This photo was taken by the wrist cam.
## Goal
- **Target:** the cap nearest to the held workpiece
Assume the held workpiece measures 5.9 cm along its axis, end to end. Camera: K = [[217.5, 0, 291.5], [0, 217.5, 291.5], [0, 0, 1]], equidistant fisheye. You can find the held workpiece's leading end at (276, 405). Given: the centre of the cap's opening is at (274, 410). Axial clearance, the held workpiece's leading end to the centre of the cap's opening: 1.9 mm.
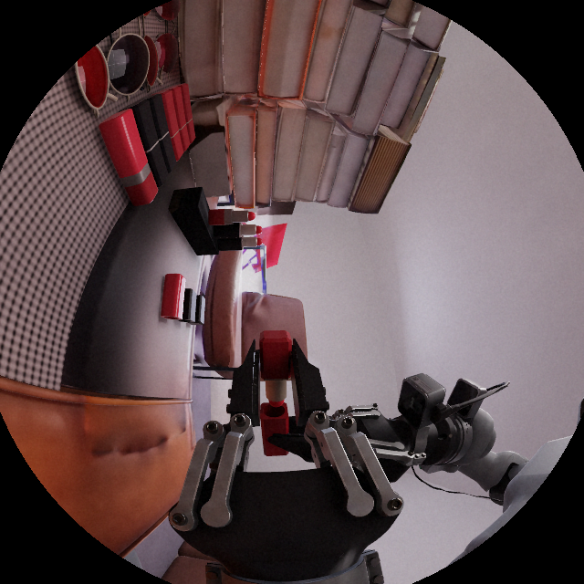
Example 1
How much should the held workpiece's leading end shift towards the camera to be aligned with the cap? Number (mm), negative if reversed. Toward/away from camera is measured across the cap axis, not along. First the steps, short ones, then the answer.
Leading end at (276, 405), cap at (274, 410)
Gap along the axis ≈ 1.9 mm
Pushed straight in, it lands at (276, 407)
Its miss has a component of 3.4 px away from the camera
Scale that way ≈ 0.79 px/mm
Offset = 3.4 / 0.79 = 4.3 mm
Answer: 4.3
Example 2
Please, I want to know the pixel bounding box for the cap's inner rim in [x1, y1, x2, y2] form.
[263, 404, 285, 417]
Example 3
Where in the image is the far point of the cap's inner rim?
(273, 403)
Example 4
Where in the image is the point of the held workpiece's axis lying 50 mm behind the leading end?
(275, 346)
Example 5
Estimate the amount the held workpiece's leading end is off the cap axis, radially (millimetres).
4.7 mm
